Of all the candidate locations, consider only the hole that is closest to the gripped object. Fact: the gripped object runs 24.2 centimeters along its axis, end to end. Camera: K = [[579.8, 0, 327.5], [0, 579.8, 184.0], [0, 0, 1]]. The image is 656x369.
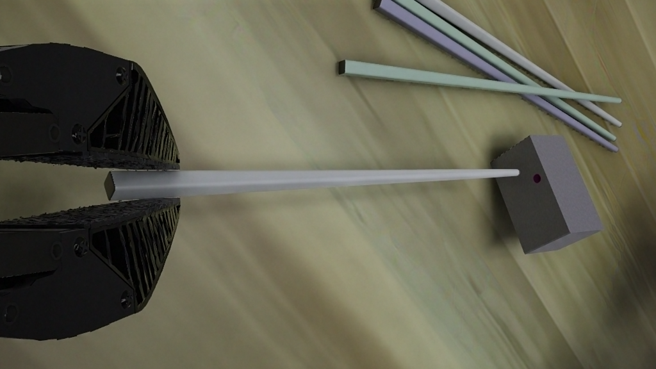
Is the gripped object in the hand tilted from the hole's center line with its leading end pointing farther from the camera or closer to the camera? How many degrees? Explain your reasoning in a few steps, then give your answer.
If it were straight, the gripped object would be seen about 42° from end-on
It's seen about 31° from end-on
Its back end leans 42 - 31 = 11° closer to the camera, so its leading end points farther from the camera
=> farther, 11°
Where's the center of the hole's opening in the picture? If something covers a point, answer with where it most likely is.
(537, 178)
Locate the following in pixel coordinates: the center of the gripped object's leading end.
(517, 172)
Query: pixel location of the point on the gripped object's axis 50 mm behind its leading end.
(466, 174)
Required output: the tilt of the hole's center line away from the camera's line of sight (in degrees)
40°
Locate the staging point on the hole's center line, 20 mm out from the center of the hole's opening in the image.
(514, 179)
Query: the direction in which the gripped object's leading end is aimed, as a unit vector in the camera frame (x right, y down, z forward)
[0.76, -0.03, 0.65]
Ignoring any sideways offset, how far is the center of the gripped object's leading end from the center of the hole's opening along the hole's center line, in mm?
17.1 mm
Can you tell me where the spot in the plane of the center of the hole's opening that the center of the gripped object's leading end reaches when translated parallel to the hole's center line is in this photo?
(536, 171)
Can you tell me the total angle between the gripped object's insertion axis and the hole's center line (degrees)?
11°
